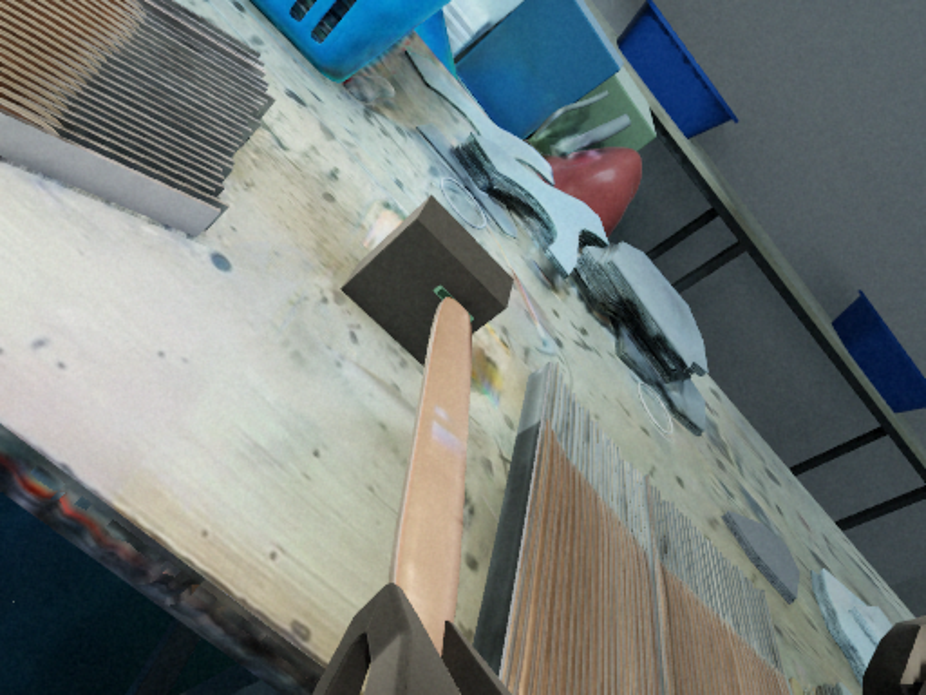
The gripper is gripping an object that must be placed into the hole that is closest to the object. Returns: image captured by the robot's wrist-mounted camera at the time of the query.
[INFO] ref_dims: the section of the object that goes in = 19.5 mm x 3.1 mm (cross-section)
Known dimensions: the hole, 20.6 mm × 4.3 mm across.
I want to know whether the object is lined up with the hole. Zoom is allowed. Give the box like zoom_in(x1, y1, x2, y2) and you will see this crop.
zoom_in(350, 240, 540, 430)
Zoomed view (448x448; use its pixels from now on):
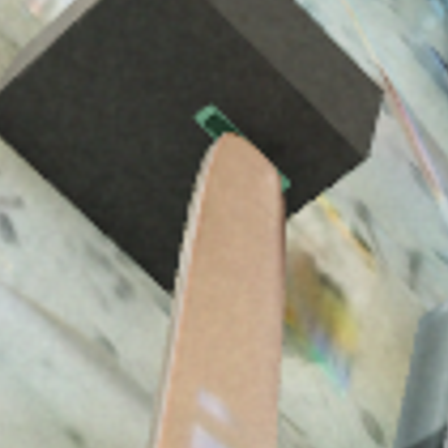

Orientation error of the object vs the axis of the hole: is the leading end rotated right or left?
Left

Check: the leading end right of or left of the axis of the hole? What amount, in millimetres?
Right, 1.0 mm

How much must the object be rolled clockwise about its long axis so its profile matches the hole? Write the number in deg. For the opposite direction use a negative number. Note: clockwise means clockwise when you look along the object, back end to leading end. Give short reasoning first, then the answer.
Across its leading end, its midline runs from (228, 136) to (267, 167)
Matched to the hole, that would run from (230, 134) to (266, 168)
So it's rolled about 5° counterclockwise
Answer: +5

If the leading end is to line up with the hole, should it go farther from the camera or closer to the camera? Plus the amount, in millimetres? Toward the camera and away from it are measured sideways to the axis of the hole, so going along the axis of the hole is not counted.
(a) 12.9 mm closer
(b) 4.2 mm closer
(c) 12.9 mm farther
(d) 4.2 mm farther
d

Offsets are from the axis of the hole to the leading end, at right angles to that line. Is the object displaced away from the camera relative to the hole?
No

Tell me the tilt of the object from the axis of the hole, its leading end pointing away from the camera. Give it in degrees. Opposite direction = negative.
+6

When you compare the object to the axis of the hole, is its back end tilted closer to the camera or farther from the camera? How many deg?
Closer, 6 degrees
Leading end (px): (248, 151)
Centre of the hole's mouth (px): (243, 151)
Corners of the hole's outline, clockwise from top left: (201, 123), (215, 111), (284, 178), (270, 189)
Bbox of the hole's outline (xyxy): [201, 111, 284, 189]
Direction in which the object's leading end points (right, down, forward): [0.04, -0.47, 0.88]
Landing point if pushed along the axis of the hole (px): (253, 136)
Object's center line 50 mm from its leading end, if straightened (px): (199, 284)
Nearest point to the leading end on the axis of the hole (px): (237, 166)
